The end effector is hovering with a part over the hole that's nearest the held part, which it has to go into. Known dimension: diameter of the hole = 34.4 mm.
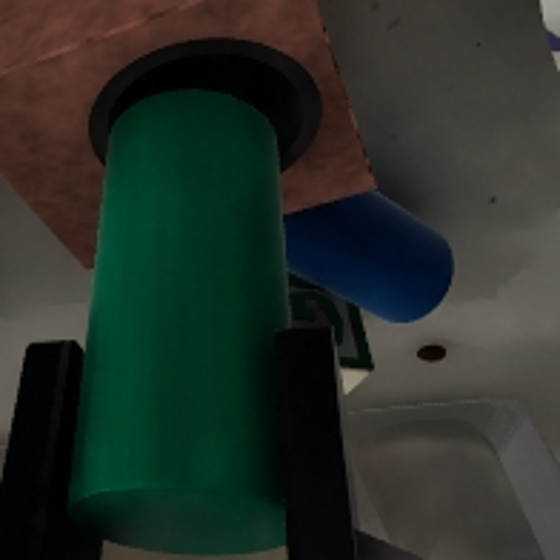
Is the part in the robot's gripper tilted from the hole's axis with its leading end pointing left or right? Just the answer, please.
right
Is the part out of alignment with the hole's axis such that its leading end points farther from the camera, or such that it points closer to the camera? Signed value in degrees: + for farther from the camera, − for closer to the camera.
0
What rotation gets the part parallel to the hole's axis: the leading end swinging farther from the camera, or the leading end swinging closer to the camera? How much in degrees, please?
0°
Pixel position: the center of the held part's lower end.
(192, 146)
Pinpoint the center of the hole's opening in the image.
(204, 127)
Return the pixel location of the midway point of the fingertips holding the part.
(189, 361)
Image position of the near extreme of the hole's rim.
(195, 55)
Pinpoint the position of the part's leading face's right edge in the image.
(277, 142)
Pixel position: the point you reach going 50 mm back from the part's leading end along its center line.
(185, 440)
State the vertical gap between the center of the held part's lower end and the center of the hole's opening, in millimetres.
4.3 mm
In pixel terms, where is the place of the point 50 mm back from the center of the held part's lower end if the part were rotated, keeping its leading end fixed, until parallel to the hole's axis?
(230, 438)
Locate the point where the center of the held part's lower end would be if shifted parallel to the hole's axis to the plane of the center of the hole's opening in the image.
(189, 128)
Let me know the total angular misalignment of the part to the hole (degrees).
7°
